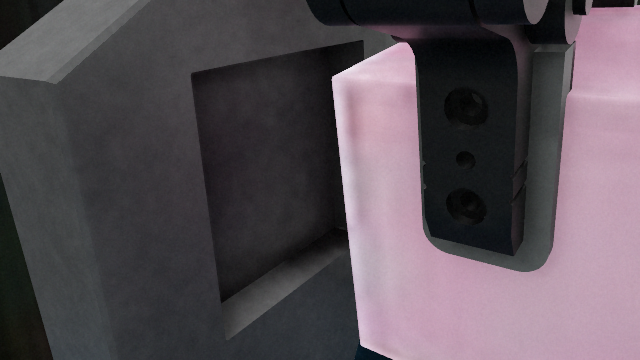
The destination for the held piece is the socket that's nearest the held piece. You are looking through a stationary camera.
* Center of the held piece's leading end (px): (416, 165)
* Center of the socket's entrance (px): (301, 175)
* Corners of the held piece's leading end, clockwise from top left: (328, 76), (467, 6), (464, 213), (358, 346)
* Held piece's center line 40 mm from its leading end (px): (581, 193)
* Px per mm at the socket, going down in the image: 3.5
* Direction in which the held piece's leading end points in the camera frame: [-0.81, -0.18, 0.56]
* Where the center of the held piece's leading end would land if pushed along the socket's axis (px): (322, 149)
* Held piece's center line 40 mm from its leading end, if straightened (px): (581, 192)
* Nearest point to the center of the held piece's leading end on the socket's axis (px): (397, 195)

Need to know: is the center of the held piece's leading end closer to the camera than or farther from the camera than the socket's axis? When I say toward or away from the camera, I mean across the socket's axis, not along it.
Farther

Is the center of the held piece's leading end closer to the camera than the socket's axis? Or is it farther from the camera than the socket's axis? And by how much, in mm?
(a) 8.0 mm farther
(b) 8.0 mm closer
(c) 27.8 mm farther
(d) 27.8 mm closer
a

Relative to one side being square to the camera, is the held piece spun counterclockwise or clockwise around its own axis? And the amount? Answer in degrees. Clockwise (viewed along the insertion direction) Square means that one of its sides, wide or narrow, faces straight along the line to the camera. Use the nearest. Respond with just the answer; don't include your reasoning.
Counterclockwise, 28°

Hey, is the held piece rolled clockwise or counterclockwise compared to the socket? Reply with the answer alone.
Counterclockwise

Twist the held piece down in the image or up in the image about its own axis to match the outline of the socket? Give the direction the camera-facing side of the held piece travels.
Up
